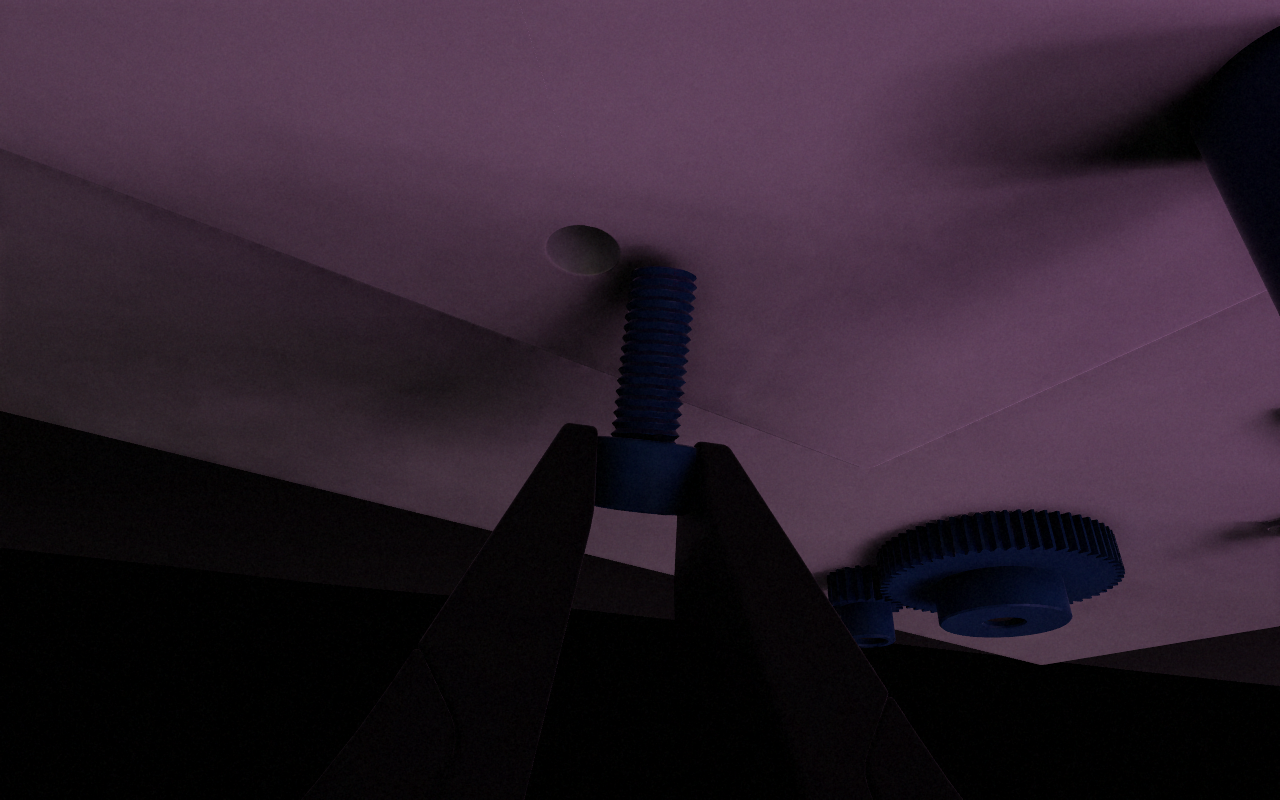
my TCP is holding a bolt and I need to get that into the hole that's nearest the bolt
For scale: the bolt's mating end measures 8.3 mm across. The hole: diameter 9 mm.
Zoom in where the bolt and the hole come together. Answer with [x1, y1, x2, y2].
[450, 170, 850, 570]
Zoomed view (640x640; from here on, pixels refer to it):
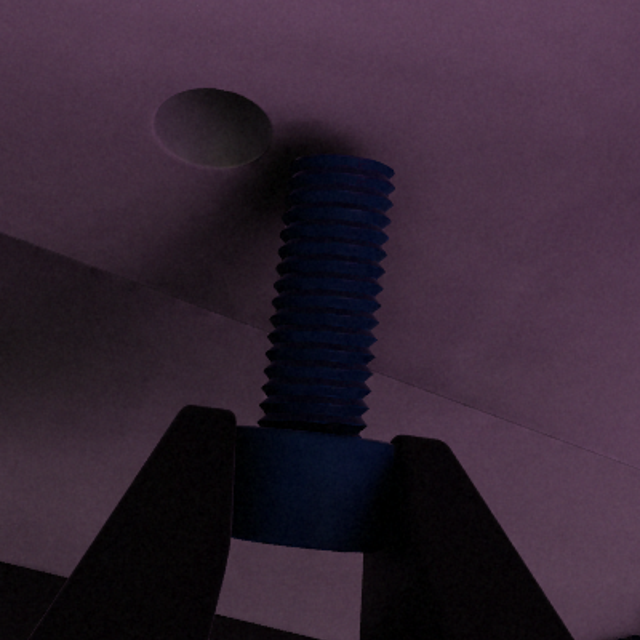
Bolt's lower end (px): (342, 168)
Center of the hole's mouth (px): (212, 131)
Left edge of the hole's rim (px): (154, 126)

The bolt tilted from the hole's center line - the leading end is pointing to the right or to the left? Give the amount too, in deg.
2.5° right
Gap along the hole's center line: 3 mm
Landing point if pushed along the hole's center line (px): (343, 136)
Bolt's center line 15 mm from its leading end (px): (321, 363)
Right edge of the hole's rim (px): (271, 135)

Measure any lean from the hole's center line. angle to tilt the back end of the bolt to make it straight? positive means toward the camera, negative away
+25.9°

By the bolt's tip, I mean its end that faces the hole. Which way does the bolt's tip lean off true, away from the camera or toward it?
Toward
